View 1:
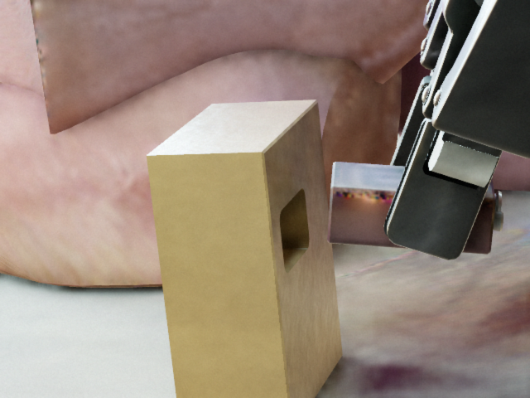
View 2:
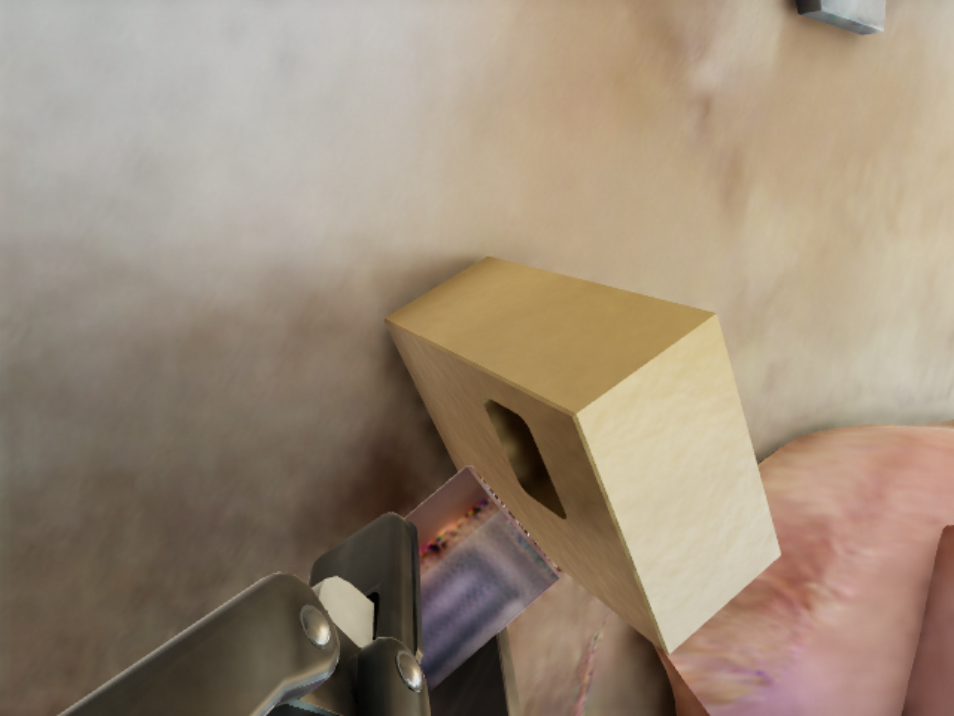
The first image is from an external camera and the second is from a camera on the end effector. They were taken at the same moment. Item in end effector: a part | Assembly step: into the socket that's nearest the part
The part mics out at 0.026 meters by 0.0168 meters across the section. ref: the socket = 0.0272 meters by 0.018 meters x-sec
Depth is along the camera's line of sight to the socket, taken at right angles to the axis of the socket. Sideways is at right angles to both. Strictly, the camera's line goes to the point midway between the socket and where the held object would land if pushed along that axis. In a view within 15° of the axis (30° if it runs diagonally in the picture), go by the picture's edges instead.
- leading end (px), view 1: [330, 201]
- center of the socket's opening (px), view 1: [294, 230]
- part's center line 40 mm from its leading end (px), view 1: [472, 211]
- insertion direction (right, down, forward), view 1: [-0.96, 0.02, 0.29]
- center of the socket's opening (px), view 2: [523, 457]
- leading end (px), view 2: [515, 519]
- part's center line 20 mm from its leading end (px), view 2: [437, 586]
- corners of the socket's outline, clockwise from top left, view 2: [478, 392], [525, 418], [570, 524], [522, 490]
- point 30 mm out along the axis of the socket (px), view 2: [402, 545]
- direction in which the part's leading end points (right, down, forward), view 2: [0.77, -0.64, 0.08]
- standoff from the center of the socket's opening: 9.1 mm
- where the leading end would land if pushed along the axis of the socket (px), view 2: [551, 493]
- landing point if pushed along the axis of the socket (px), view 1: [298, 202]

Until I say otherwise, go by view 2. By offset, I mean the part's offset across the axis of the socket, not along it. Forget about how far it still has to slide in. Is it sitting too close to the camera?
Yes

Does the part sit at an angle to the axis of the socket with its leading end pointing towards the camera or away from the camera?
towards

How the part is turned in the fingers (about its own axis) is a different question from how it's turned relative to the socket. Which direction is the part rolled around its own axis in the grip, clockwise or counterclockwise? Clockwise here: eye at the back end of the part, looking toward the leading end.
clockwise

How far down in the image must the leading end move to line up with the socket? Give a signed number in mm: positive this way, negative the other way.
-8.9

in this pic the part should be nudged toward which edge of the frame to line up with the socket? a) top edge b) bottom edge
a

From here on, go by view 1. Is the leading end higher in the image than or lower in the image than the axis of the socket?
higher

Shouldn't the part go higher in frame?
No
